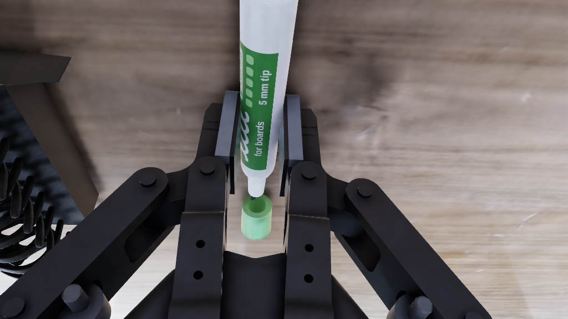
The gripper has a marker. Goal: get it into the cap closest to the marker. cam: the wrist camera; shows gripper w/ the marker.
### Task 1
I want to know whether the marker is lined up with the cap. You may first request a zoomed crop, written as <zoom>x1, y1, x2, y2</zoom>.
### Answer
<zoom>210, 140, 310, 240</zoom>
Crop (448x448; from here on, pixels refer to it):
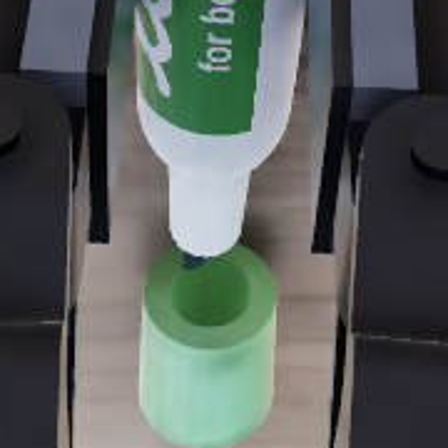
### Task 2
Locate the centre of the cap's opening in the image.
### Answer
[210, 292]
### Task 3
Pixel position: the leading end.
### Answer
[196, 264]
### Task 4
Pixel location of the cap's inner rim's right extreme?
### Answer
[251, 293]
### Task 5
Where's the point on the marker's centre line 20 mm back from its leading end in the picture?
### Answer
[202, 162]
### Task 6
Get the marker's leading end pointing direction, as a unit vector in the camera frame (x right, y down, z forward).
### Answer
[-0.09, 0.62, 0.78]
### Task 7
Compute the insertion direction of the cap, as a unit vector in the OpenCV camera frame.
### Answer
[-0.07, 0.63, 0.77]
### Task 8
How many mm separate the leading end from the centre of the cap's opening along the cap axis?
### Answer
3.0 mm
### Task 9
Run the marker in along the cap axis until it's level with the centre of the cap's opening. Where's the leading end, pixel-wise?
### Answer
[195, 278]
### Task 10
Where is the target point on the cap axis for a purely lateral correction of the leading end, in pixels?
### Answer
[210, 278]
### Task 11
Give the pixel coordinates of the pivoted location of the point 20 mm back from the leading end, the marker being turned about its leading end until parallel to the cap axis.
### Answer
[199, 161]
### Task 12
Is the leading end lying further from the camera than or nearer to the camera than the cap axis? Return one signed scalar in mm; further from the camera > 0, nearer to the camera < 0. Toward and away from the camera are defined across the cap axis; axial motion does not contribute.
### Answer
1.9
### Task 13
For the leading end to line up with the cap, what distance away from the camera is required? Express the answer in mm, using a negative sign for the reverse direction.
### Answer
-1.9
